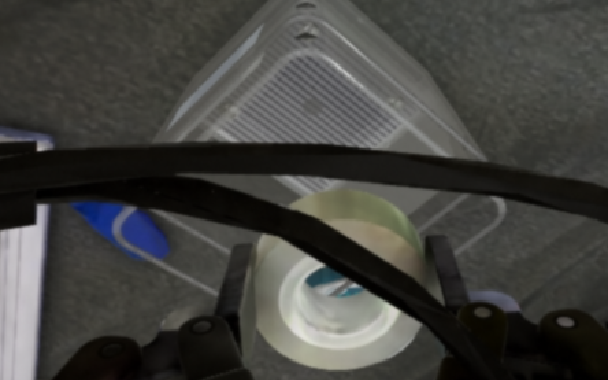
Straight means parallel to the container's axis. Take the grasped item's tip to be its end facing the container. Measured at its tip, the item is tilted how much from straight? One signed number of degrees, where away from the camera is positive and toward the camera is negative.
+12°
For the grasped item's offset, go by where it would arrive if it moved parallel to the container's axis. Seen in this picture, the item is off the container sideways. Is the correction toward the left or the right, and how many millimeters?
Toward the left, 7.9 mm
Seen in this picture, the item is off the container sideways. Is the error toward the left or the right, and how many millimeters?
Toward the right, 7.9 mm
